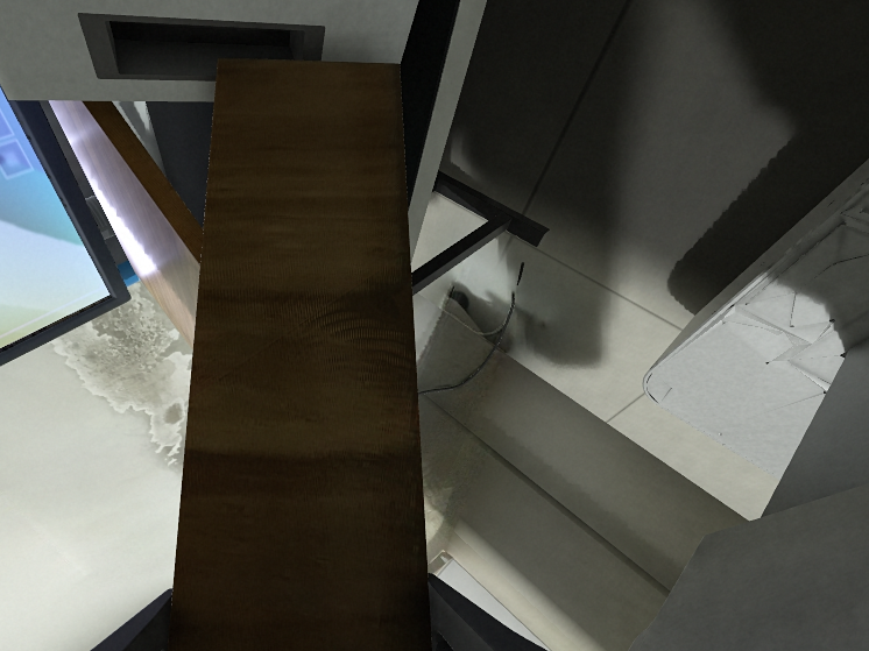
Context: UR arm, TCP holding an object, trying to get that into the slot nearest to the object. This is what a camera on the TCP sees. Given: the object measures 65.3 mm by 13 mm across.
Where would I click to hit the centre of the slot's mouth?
(212, 52)
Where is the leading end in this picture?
(309, 79)
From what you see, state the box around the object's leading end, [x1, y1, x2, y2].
[217, 56, 400, 100]
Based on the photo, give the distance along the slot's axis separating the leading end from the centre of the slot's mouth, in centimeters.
1.03 cm
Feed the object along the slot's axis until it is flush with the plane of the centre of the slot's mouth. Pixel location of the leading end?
(302, 62)
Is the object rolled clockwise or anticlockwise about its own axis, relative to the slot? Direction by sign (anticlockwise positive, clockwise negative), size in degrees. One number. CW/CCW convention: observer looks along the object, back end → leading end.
+8
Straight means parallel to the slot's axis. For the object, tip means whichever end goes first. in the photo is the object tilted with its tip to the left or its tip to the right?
right
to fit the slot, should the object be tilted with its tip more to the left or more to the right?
left
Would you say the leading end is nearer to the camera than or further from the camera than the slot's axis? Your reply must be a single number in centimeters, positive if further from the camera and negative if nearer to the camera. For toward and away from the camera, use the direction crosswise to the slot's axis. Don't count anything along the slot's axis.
+1.46
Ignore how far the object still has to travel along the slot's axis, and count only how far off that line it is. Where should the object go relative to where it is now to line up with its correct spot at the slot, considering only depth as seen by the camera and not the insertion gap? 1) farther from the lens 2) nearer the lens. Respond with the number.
2
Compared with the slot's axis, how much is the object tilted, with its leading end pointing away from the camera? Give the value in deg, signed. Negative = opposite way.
-1
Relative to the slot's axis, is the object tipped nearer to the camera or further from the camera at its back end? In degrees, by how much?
further, 1°
